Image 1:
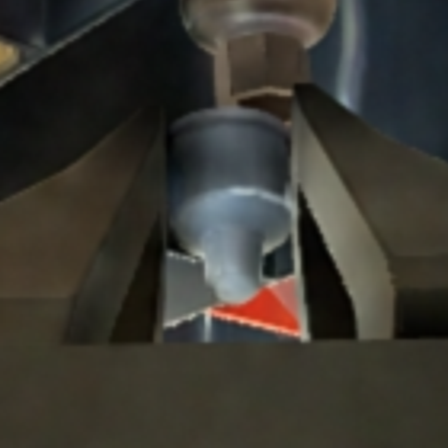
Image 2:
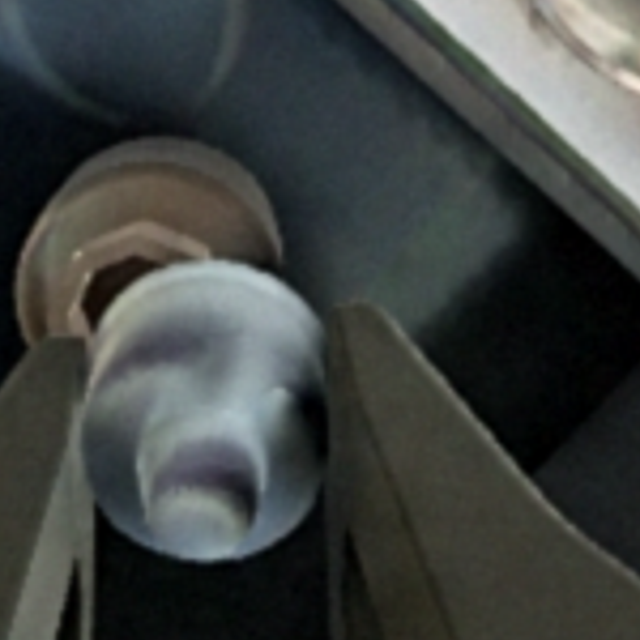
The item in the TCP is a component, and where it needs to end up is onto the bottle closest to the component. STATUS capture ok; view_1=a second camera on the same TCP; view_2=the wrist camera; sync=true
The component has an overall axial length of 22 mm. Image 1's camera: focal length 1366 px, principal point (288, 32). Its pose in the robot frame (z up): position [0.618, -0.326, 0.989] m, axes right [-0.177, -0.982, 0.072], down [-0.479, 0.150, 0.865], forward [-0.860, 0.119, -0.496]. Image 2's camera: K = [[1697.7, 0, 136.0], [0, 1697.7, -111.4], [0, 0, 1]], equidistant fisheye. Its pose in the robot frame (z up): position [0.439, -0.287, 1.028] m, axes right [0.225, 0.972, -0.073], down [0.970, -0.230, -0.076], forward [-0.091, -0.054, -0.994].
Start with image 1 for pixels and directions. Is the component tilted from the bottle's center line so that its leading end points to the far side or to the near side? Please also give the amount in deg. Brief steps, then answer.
If it were straight, the component would be seen about 65° from end-on
It's seen about 55° from end-on
Its back end leans 65 - 55 = 10° to the near side, so its leading end points to the far side
Answer: 10 degrees to the far side

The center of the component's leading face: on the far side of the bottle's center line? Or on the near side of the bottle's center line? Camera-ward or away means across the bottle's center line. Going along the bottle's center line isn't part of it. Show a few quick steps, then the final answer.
Leading end at (226, 143), bottle at (265, 110)
Gap along the axis ≈ 5.8 mm
Pushed straight on, it lands at (223, 102)
Its miss has a component of 10.0 px to the near side
Scale that way ≈ 3.43 px/mm
Offset = 10.0 / 3.43 = 2.9 mm
Answer: near side

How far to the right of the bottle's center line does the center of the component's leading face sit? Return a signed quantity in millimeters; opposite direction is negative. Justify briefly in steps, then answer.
Leading end at (226, 143), bottle at (265, 110)
Gap along the axis ≈ 5.8 mm
Pushed straight on, it lands at (223, 102)
Its miss has a component of 41.3 px left
Scale that way ≈ 7.61 px/mm
Offset = 41.3 / 7.61 = 5.4 mm
Answer: -5.4
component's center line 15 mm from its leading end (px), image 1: (231, 244)
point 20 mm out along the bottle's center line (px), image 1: (276, 252)
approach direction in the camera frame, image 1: [-0.07, -0.87, 0.50]
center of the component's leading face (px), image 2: (211, 376)
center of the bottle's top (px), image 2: (135, 322)
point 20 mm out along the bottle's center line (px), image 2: (111, 381)
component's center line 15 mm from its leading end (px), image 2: (206, 468)
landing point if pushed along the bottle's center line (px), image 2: (214, 359)
